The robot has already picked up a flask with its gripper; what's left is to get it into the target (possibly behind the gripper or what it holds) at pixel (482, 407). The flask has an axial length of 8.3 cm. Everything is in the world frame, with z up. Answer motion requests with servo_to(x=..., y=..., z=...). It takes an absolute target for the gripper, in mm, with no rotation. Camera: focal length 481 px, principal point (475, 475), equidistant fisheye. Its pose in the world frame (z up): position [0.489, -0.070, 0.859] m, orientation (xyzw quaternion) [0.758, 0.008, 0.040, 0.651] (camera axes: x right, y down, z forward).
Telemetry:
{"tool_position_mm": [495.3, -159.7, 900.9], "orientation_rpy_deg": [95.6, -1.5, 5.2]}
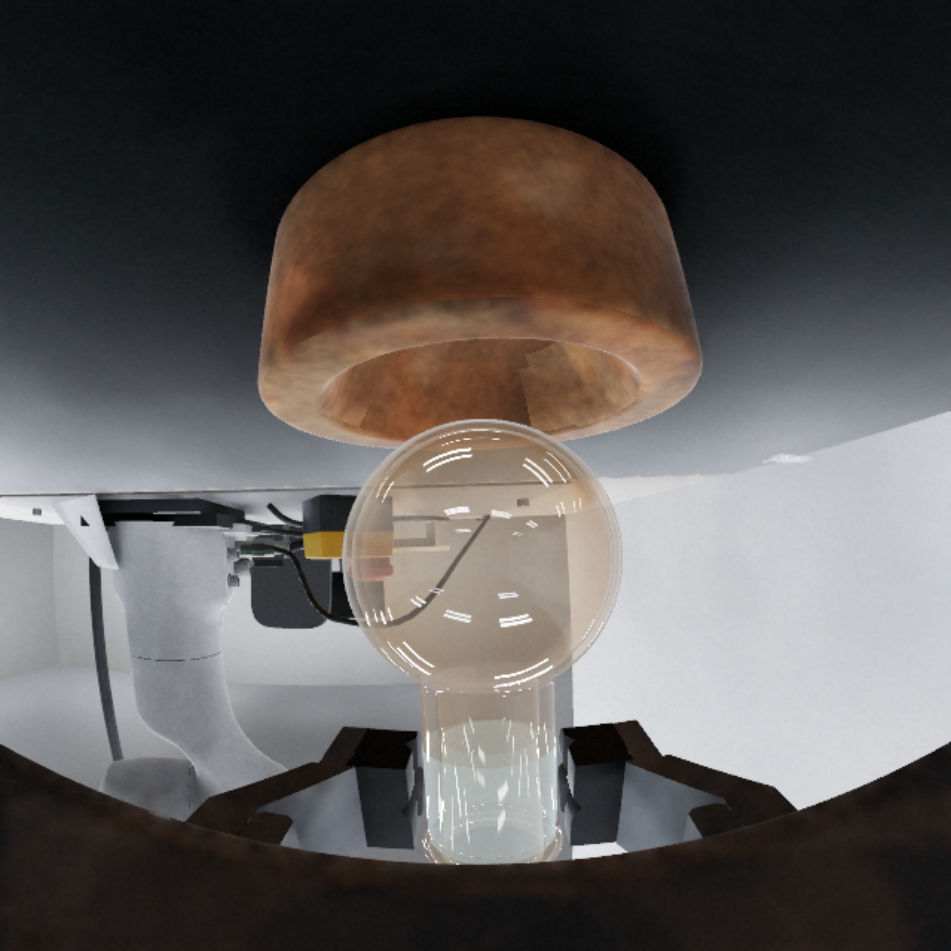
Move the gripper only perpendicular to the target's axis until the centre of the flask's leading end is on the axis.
servo_to(x=496.1, y=-157.3, z=900.9)
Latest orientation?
[95.6, -1.5, 5.2]
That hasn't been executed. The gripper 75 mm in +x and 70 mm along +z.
servo_to(x=570.3, y=-159.7, z=970.9)
